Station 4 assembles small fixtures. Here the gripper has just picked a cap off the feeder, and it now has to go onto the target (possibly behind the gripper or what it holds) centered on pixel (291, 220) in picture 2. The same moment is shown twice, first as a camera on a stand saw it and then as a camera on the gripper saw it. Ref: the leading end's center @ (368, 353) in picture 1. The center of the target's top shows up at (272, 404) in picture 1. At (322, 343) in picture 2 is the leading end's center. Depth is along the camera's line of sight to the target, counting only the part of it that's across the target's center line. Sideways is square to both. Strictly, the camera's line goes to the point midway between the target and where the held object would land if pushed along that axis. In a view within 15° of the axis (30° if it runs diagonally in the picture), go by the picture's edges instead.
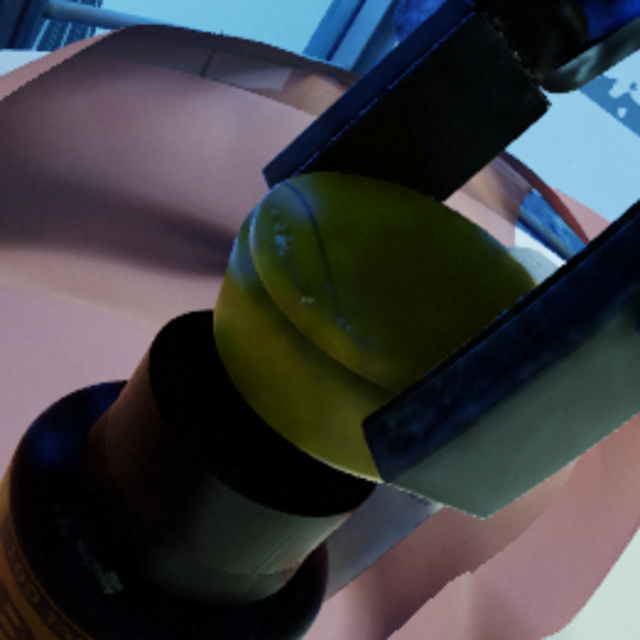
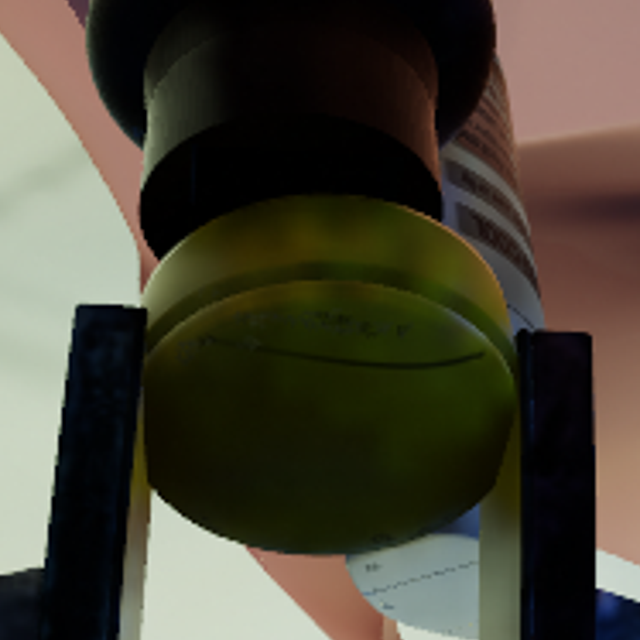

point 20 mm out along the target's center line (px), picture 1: (368, 281)
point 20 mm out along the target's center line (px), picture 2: (291, 384)
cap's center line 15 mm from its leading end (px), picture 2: (324, 449)
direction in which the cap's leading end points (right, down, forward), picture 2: [0.01, -0.66, 0.75]
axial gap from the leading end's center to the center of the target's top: 7.8 mm
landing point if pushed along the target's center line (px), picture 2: (321, 285)
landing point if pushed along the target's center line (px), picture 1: (334, 394)
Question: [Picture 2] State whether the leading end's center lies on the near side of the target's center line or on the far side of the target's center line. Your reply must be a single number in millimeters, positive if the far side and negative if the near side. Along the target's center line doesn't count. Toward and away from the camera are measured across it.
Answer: 11.1
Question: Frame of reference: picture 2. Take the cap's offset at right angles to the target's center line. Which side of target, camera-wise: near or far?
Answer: Far.
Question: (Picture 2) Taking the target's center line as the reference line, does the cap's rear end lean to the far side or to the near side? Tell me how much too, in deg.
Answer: near side, 12°
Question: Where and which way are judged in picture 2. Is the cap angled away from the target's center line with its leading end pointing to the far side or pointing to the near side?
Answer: far side
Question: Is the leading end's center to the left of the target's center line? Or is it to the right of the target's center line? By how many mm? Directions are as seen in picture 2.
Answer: right, 3.2 mm
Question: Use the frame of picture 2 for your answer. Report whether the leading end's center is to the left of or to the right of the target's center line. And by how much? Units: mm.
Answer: right, 3.2 mm
